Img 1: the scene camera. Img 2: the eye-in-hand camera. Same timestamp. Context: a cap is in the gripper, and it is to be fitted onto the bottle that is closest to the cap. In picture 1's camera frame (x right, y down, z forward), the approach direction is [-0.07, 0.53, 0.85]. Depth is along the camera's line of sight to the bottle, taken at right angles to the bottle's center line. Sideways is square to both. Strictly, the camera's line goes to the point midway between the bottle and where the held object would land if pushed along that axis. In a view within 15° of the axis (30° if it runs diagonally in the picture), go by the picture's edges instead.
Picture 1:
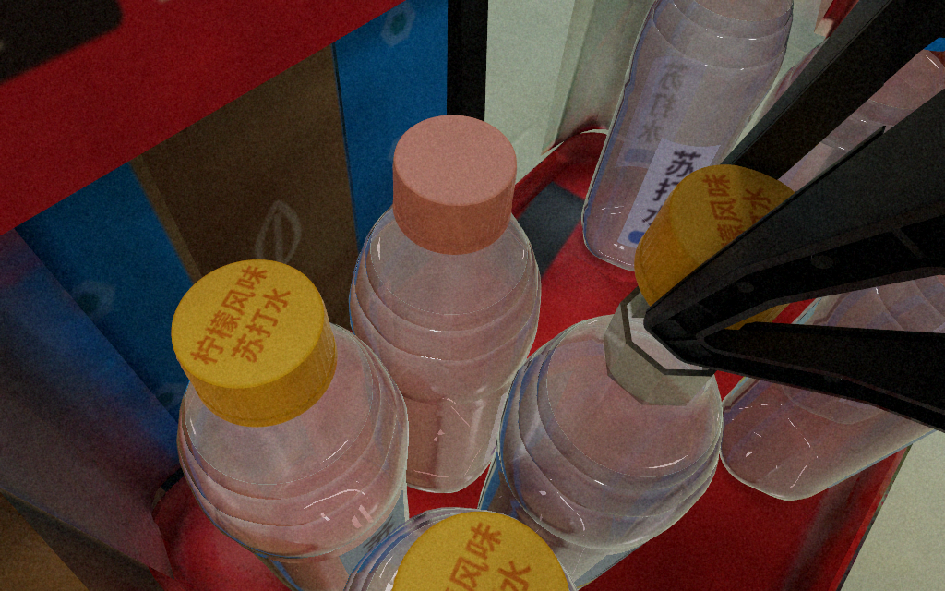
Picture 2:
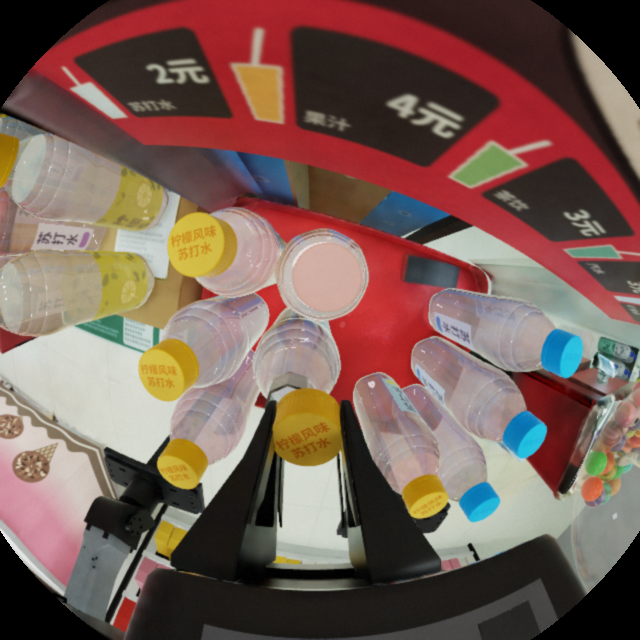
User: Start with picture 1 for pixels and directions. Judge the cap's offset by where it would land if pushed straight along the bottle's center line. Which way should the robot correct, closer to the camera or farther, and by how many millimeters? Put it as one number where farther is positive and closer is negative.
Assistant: -9.1 mm
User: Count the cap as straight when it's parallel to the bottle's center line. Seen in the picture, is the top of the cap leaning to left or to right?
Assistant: right
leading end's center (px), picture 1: (706, 276)
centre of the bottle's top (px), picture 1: (678, 324)
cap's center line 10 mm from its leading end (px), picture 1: (727, 250)
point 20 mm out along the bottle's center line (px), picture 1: (713, 272)
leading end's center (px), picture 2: (308, 417)
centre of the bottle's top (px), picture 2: (289, 407)
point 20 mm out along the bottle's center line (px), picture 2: (286, 430)
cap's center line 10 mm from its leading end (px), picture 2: (307, 429)
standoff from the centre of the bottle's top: 7.4 mm
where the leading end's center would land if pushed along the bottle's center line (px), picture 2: (308, 409)
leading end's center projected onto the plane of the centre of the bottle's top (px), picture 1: (694, 294)
